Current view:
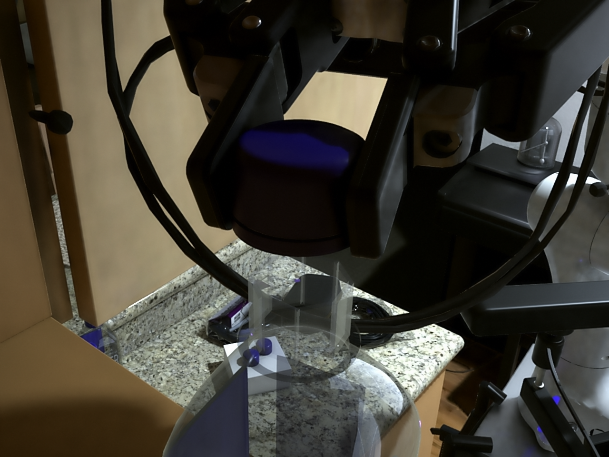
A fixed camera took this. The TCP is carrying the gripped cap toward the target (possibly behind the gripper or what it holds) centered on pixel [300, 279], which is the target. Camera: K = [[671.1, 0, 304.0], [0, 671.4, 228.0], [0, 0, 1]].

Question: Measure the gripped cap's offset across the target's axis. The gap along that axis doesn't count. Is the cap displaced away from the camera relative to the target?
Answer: No

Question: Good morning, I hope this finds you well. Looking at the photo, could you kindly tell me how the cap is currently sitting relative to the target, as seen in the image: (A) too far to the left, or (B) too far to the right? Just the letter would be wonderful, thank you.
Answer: A
